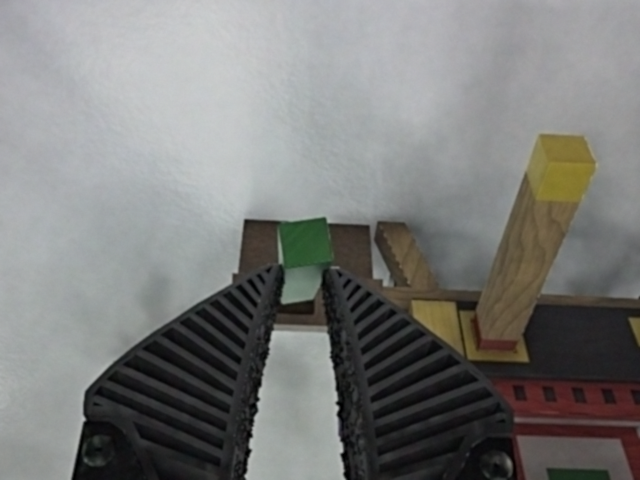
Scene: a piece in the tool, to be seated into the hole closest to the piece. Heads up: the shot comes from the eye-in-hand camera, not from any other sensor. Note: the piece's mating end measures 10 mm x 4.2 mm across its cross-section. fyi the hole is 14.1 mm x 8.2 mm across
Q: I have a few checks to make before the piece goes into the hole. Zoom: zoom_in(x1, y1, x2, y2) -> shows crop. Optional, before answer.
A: zoom_in(240, 250, 340, 350)
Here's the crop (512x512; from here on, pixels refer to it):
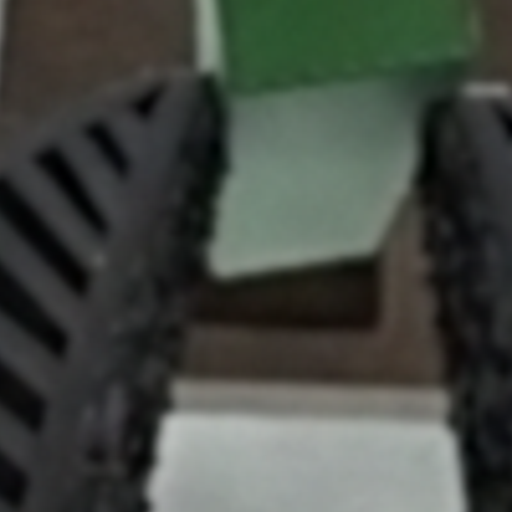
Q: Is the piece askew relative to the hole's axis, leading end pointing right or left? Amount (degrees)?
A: 0 deg
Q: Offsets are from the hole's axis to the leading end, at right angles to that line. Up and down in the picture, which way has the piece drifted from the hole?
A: Down
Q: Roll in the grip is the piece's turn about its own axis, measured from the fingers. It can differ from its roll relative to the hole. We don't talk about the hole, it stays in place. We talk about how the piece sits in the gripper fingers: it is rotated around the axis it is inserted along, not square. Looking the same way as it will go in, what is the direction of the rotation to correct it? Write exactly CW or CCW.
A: CW
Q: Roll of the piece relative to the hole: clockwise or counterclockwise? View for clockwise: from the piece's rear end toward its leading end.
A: Counterclockwise
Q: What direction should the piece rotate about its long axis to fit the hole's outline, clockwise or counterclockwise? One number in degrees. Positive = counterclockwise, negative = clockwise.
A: -11
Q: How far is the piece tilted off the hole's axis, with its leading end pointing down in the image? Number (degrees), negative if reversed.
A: 0
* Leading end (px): (292, 240)
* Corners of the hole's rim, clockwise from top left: (183, 207), (388, 215), (384, 335), (178, 327)
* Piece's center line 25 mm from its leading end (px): (302, 172)
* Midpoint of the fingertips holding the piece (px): (329, 33)
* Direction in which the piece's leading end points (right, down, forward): [-0.05, 0.22, 0.97]
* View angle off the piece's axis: 8 deg
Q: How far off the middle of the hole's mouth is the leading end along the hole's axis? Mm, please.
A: Can't tell exactly when looking along the axis: roughly 26 to 52 mm. A look from the side would settle it.
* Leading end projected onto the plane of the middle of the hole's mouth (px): (281, 304)
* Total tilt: 0 deg
